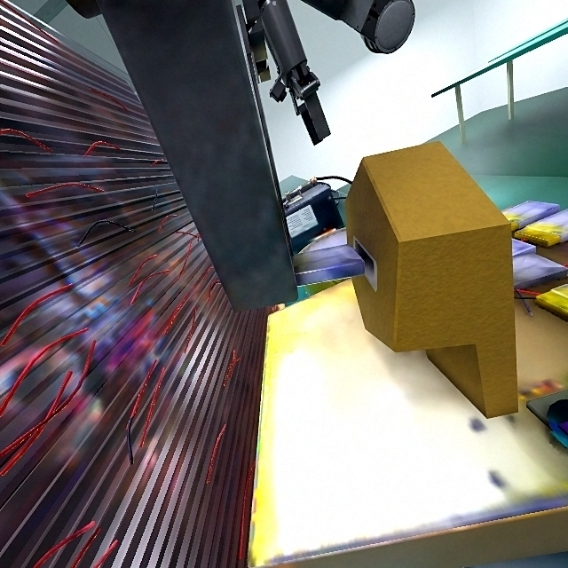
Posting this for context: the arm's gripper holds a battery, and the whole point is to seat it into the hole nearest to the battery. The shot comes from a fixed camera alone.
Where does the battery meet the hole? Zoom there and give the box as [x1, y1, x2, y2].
[170, 120, 440, 390]
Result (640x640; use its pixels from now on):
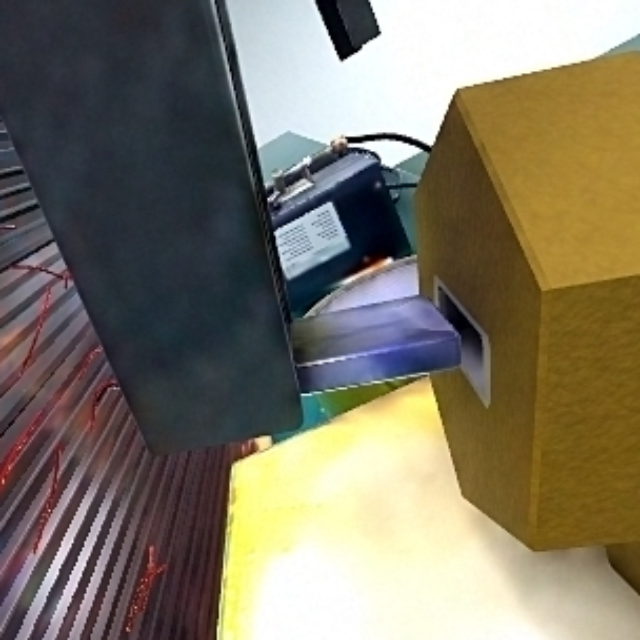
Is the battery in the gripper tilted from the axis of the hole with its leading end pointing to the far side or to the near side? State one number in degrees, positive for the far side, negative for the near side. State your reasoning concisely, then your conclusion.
If it were straight, the battery would be seen about 78° from end-on
It's seen about 78° from end-on
Its back end leans 78 - 78 = 0°
So: 0
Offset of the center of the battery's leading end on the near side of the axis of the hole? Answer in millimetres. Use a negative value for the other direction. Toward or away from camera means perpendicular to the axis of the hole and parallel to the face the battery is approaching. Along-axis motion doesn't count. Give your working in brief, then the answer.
Leading end at (444, 326), hole at (458, 333)
Gap along the axis ≈ 2.0 mm
Pushed straight in, it lands at (457, 324)
Its miss has a component of 0.9 px to the near side
Scale that way ≈ 1.67 px/mm
Offset = 0.9 / 1.67 = 0.5 mm
So: 0.5
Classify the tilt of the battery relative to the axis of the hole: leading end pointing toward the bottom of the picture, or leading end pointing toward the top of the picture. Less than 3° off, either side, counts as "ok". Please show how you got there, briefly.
Leading end at (444, 326)
50 mm back along its center line: (132, 385)
If it were straight, that would be at (129, 377)
The difference has a component of 7.6 px toward the bottom of the picture
At about 6.16 px/mm, that's 7.6 / 6.16 = 1.2 mm
Its back end leans asin(1.2 / 50) = 1° that way, so its leading end points toward the top of the picture
So: ok
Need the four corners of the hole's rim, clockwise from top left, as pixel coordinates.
(437, 283), (483, 338), (483, 396), (439, 330)
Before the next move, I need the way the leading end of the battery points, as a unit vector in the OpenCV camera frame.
[0.98, -0.18, -0.13]
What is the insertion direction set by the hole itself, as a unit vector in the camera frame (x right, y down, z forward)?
[0.98, -0.15, -0.12]
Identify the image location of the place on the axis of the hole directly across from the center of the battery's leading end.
(444, 336)
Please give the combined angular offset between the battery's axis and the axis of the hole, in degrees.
1°
